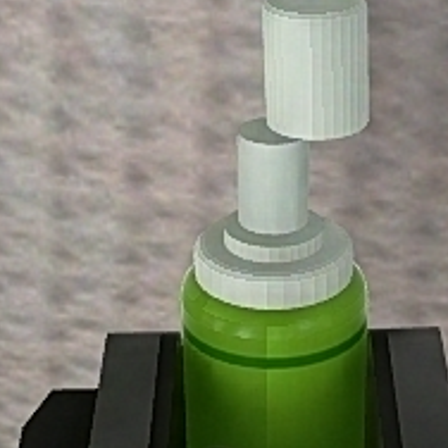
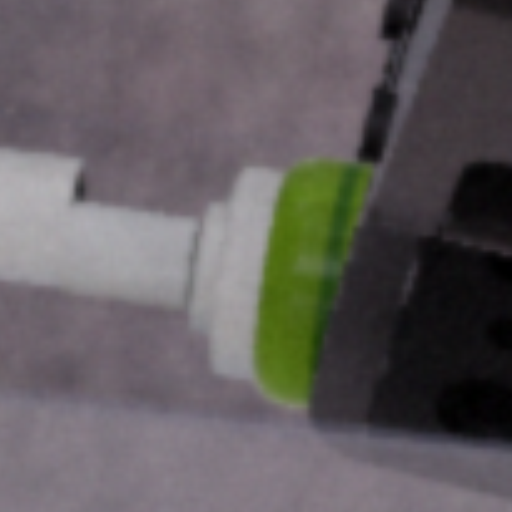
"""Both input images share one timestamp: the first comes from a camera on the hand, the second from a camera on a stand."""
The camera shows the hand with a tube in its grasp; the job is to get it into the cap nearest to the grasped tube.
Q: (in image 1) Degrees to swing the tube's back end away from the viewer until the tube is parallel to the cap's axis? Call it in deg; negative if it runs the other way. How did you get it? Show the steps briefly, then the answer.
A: Leading end at (273, 130)
30 mm back along its center line: (275, 411)
If it were straight, that would be at (284, 413)
The difference has a component of 1.6 px away from the viewer
At about 5.6 px/mm, that's 1.6 / 5.6 = 0.3 mm
Its back end leans asin(0.3 / 30) = 1° that way, so its leading end points toward the viewer
Final answer: -1
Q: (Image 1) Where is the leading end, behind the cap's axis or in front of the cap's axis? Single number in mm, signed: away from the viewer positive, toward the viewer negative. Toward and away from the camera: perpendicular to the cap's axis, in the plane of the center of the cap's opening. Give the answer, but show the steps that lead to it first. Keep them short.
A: Image 1: leading end at (273, 130), cap at (317, 120)
Image 2: leading end at (68, 246), cap at (74, 223)
Let g be the gap along the axis, d the offset away from image 1's camera, and s the offset to the right in image 1
s ≈ -4.0 mm
In image 1 it looks 0.8 mm out along the axis: 0.93 g - 0.37 d - 0.01 s = 0.8
In image 2 it looks 1.6 mm across the axis (down is positive): 0.71 d - 0.71 s = 1.6
Solving: g = 0.1 mm, d = -1.7 mm
Final answer: -1.7
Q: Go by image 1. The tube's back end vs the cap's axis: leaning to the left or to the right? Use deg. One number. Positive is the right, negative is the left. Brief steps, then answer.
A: Leading end at (273, 130)
30 mm back along its center line: (275, 411)
If it were straight, that would be at (284, 413)
The difference has a component of 8.4 px to the left
At about 10.18 px/mm, that's 8.4 / 10.18 = 0.8 mm
Its back end leans asin(0.8 / 30) = 2° that way, so its leading end points to the right
Final answer: -2
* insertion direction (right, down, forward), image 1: [-0.01, -0.89, -0.45]
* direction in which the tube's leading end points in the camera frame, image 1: [0.02, -0.89, -0.46]
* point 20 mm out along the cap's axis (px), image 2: (358, 257)
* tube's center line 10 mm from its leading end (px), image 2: (211, 267)
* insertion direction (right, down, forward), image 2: [-0.99, -0.12, 0.07]
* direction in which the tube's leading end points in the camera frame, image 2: [-0.99, -0.15, 0.08]
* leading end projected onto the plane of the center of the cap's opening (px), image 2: (65, 245)
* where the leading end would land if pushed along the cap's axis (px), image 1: (273, 128)
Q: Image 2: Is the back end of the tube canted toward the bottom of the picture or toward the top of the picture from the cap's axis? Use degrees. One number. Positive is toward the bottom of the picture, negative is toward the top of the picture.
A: 1
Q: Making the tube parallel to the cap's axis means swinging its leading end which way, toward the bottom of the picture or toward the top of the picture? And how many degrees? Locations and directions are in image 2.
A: 1° down
